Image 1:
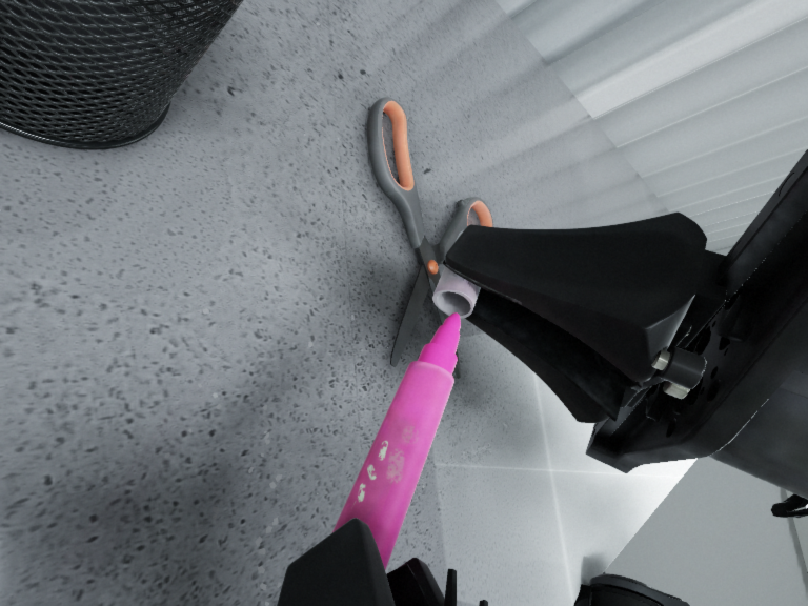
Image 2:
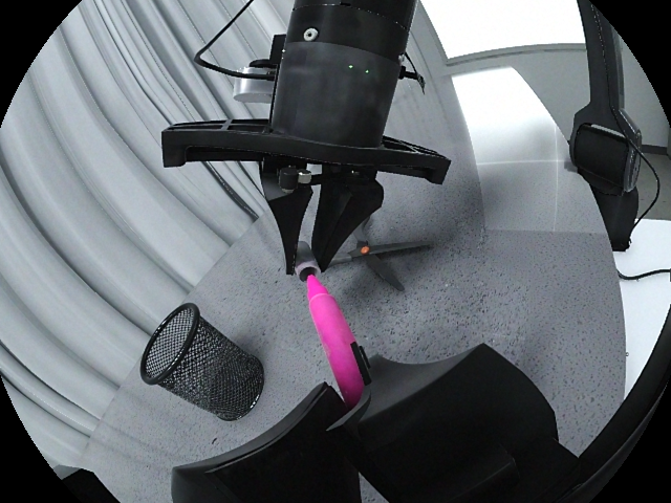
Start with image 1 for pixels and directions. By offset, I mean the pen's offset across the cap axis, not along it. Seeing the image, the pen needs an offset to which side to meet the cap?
The left
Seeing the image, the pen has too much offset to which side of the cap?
The right
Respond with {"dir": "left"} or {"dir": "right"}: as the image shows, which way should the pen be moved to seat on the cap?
{"dir": "left"}
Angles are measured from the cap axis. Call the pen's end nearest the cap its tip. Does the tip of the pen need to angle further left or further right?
Further left
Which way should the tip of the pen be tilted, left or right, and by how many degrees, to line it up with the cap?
Left, 1.6 degrees
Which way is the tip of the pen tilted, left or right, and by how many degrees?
Right, 1.6 degrees
